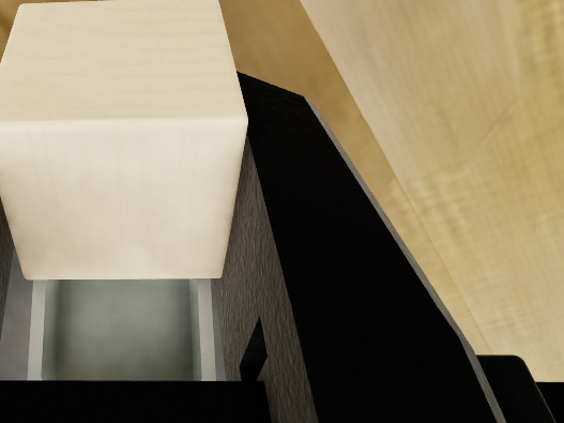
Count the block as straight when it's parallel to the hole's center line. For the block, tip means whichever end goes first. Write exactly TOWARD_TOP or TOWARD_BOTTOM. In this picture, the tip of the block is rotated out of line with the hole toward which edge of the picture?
TOWARD_BOTTOM
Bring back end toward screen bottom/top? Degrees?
Toward screen bottom, 25°
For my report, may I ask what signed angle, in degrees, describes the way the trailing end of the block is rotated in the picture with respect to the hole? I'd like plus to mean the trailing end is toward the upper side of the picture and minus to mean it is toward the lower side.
+25°
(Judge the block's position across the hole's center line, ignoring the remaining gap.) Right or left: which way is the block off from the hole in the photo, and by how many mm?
Right, 1 mm
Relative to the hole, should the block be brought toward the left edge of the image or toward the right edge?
It should be brought toward the left edge.
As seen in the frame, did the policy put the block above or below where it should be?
Above
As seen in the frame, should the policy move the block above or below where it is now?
Below
